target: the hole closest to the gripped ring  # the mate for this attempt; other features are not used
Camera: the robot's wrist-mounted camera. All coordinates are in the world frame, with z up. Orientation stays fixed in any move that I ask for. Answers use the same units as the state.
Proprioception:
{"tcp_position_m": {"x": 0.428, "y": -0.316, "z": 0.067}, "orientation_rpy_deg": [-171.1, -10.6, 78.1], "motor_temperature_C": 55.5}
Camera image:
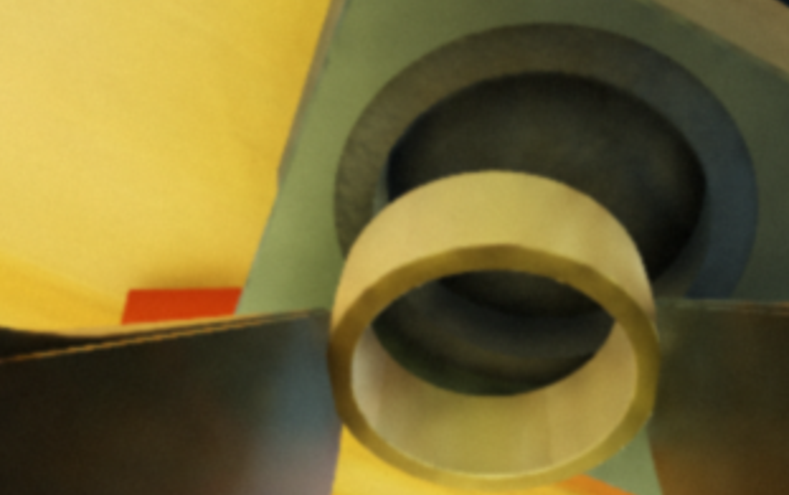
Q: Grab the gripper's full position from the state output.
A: {"x": 0.428, "y": -0.316, "z": 0.067}

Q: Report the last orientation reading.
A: [-171.1, -10.6, 78.1]
